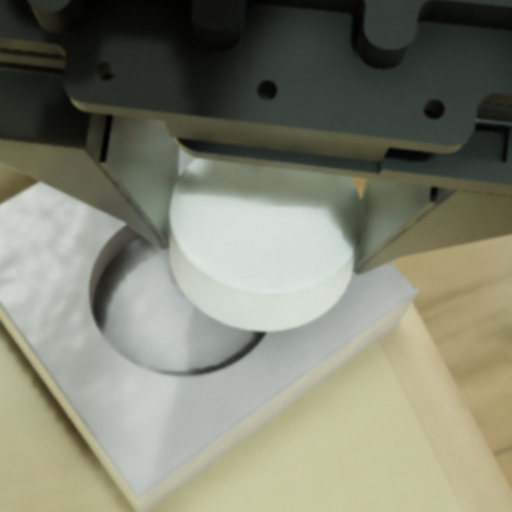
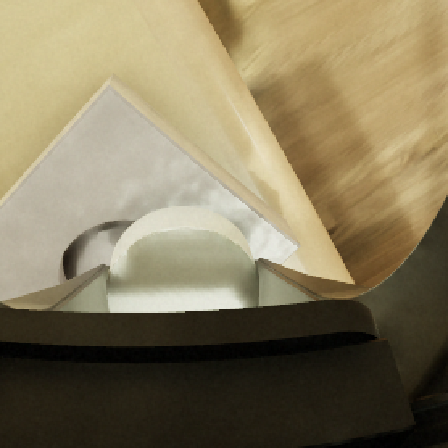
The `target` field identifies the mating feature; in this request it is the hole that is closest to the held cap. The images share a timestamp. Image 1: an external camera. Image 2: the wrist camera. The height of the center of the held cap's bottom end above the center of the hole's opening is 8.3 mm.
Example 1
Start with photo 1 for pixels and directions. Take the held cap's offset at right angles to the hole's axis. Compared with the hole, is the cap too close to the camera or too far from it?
Too far

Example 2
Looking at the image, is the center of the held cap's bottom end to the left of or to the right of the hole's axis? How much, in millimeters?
18.0 mm right

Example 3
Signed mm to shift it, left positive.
18.0 mm

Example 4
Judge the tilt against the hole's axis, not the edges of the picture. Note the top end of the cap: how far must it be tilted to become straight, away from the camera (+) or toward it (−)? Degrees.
-5°

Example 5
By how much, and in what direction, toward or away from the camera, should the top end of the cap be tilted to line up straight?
5° toward the camera
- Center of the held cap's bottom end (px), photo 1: (261, 251)
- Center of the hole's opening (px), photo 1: (183, 287)
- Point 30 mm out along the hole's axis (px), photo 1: (184, 223)
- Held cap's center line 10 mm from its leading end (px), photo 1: (264, 227)
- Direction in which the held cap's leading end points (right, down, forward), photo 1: [-0.01, 0.54, 0.84]
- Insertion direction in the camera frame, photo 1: [-0.04, 0.47, 0.88]
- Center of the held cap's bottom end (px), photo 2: (182, 271)
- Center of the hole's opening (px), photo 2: (128, 281)
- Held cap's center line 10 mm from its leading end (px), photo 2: (183, 285)
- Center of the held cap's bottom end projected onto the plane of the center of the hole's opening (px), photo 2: (180, 258)
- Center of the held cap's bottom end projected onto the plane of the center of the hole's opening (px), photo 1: (258, 268)

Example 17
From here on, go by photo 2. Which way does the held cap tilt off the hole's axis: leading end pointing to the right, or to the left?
Right

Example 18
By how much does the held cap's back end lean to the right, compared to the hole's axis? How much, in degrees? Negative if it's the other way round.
-2
